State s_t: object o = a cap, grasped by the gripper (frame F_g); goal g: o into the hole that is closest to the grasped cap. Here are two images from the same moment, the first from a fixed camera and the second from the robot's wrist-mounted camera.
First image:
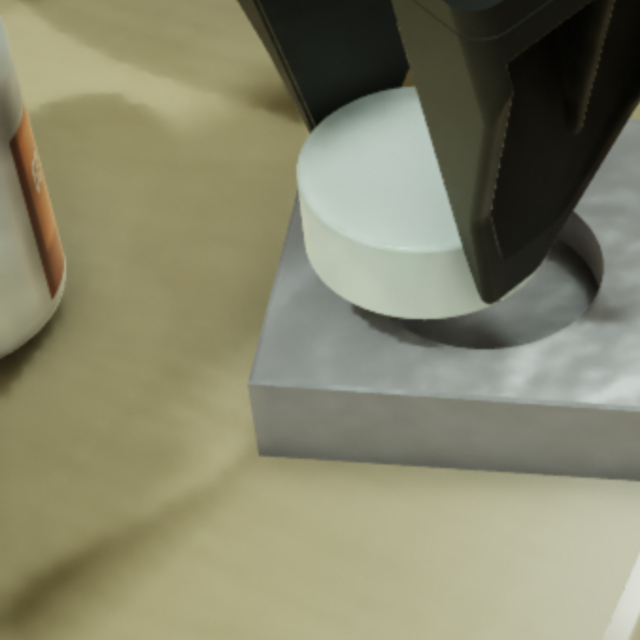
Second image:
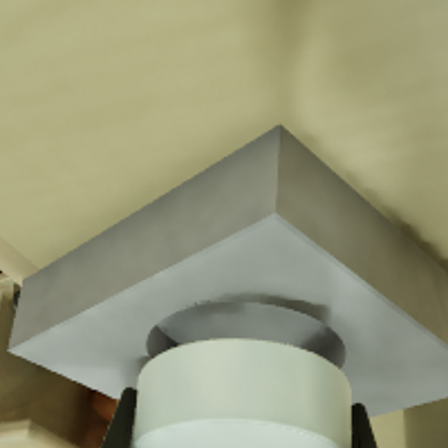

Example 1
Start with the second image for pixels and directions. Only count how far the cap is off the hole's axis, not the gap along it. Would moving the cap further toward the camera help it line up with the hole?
No
